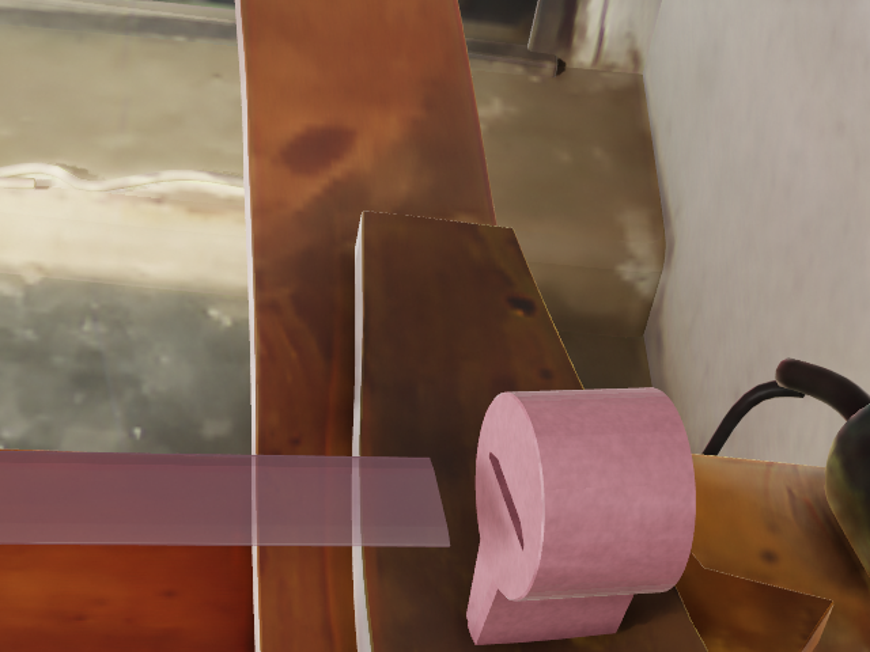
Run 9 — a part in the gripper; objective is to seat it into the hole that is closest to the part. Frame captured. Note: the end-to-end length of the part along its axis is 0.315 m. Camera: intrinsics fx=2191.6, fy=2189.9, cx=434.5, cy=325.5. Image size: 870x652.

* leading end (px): (439, 499)
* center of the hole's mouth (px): (507, 496)
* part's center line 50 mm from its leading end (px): (267, 497)
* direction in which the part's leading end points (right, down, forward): [0.97, 0.03, 0.25]
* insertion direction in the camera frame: [0.96, -0.02, 0.29]
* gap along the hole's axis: 21 mm
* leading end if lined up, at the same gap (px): (437, 499)
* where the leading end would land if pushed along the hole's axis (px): (509, 496)
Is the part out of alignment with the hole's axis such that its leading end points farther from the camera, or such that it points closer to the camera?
closer
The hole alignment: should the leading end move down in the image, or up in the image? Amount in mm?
0 mm
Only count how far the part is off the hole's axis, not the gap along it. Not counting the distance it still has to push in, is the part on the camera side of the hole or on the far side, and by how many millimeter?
On the camera side, 2 mm.
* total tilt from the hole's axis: 4°
